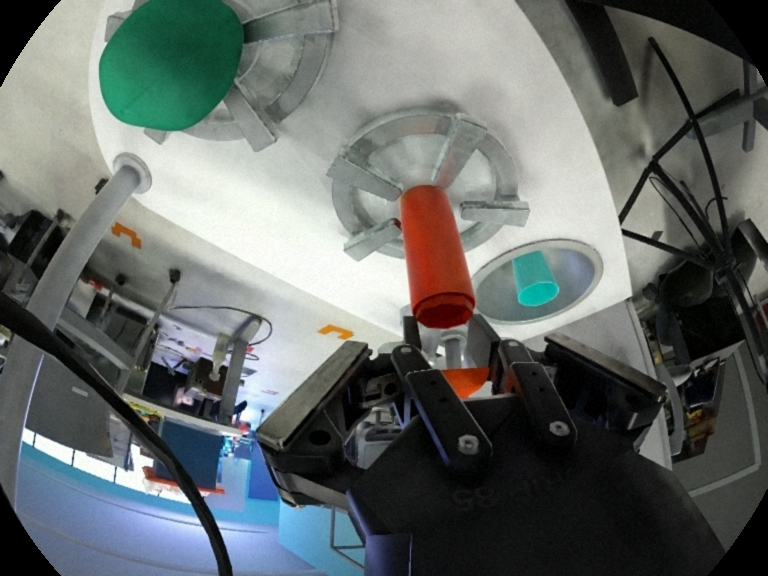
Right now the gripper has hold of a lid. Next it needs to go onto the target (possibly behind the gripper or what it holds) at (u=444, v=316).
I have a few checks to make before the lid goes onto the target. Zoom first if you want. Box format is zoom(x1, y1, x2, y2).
zoom(370, 230, 520, 380)
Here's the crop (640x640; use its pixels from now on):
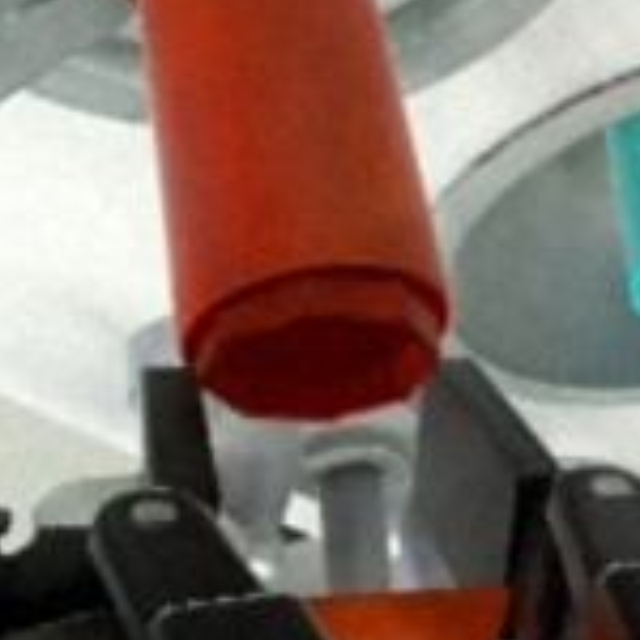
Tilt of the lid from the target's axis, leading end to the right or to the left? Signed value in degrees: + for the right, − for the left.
+2
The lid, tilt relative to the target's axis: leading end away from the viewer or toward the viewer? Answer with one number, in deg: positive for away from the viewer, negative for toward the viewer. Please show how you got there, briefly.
If it were straight, the lid would be seen about 72° from end-on
It's seen about 87° from end-on
Its rear end leans 87 - 72 = 15° away from the viewer, so its leading end points toward the viewer
=> -15
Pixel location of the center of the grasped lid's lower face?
x=350, y=596
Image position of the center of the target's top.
x=319, y=370
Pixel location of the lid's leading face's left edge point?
x=192, y=601
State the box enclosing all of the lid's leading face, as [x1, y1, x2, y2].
[191, 584, 509, 605]
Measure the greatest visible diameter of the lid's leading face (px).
319 px
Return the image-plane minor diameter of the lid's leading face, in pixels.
15 px
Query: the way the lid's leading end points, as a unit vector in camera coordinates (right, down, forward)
[0.01, -0.95, 0.32]
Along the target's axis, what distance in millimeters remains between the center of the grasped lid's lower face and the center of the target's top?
28.4 mm
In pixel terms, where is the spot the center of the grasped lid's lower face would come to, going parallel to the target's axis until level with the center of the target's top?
x=333, y=371
